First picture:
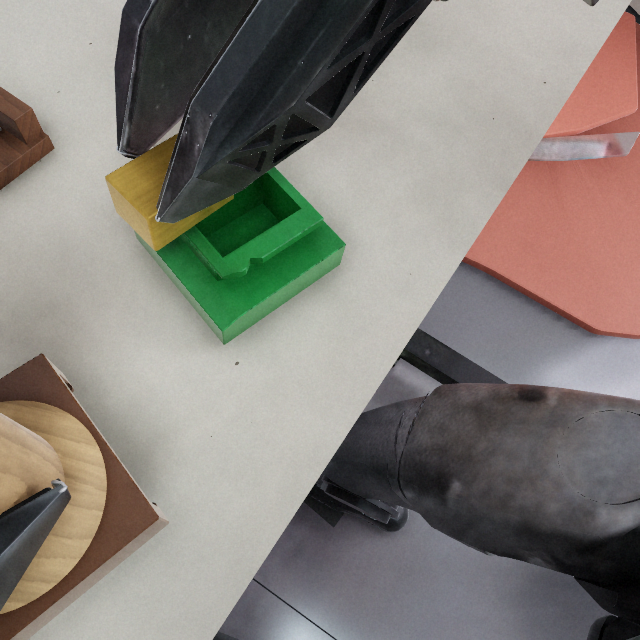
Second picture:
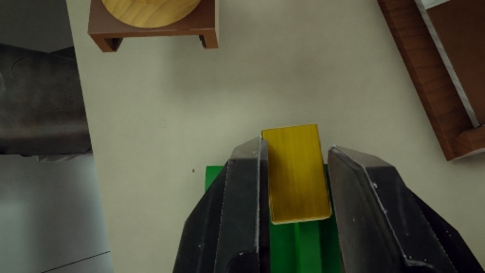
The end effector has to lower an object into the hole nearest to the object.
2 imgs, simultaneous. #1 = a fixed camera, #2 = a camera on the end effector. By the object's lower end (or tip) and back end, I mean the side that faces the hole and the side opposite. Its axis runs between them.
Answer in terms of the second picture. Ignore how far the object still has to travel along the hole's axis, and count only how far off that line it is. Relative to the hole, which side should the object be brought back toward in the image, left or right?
Left
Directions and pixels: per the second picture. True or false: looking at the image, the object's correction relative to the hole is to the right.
False
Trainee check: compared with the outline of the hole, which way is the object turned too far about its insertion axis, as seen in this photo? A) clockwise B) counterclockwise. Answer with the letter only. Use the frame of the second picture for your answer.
B
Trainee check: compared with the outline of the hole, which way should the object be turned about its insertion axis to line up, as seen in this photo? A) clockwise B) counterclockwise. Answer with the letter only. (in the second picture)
A
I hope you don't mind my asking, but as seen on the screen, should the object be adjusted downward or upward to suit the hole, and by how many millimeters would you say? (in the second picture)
Downward, 16.4 mm
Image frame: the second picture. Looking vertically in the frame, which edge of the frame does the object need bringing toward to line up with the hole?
The bottom edge
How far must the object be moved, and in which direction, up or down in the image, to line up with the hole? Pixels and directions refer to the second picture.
16.4 mm down
